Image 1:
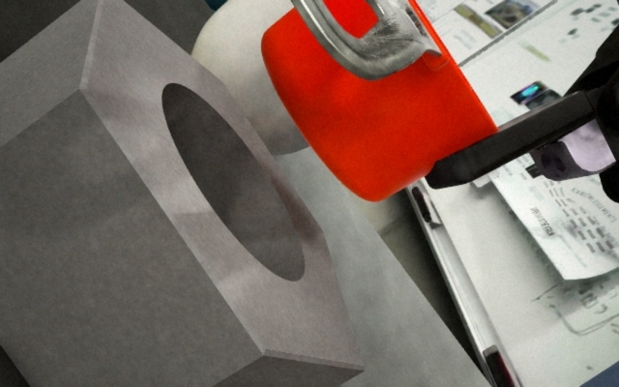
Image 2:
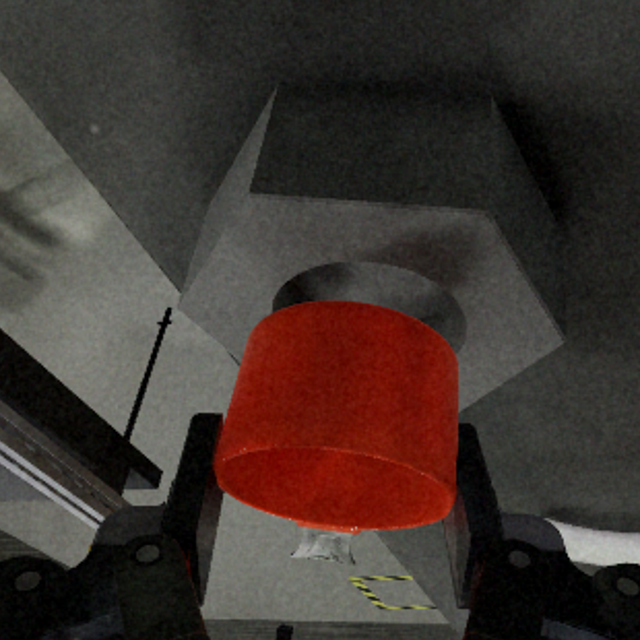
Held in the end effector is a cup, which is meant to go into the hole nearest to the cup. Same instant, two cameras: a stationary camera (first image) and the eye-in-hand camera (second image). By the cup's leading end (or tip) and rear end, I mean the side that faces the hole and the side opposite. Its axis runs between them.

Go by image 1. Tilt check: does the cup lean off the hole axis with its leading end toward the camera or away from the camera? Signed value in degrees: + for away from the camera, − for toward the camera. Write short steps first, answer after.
If it were straight, the cup would be seen about 82° from end-on
It's seen about 78° from end-on
Its rear end leans 82 - 78 = 4° toward the camera, so its leading end points away from the camera
Answer: 4
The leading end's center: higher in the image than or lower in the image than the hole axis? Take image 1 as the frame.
higher
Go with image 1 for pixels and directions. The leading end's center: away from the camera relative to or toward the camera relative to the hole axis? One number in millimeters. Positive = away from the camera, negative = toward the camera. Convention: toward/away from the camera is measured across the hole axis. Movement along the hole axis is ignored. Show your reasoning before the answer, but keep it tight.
Image 1: leading end at (318, 120), hole at (238, 180)
Image 2: leading end at (353, 353), hole at (368, 326)
Let g be the gap along the axis, d the offset away from image 1's camera, and s the offset downward in image 1
s ≈ -1.2 mm
In image 1 it looks 24.9 mm out along the axis: 0.96 g + 0.27 d = 24.9
In image 2 it looks 7.0 mm out along the axis: 0.81 g - 0.58 d - 0.05 s = 7.0
Solving: g = 21.0 mm, d = 17.4 mm
Answer: 17.4
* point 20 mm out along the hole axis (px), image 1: (309, 132)
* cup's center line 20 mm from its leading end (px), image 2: (343, 429)
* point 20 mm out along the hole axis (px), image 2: (360, 388)
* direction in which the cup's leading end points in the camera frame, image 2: [0.11, -0.87, 0.49]
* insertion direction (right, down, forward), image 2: [0.10, -0.82, 0.56]
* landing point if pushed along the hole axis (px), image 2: (363, 285)
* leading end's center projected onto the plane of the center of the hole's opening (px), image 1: (250, 166)
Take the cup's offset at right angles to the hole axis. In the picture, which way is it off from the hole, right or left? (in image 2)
left
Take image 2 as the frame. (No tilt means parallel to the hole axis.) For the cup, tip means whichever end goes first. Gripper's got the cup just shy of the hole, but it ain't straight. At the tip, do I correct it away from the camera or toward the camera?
Away
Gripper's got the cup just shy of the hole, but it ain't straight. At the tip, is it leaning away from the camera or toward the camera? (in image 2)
Toward
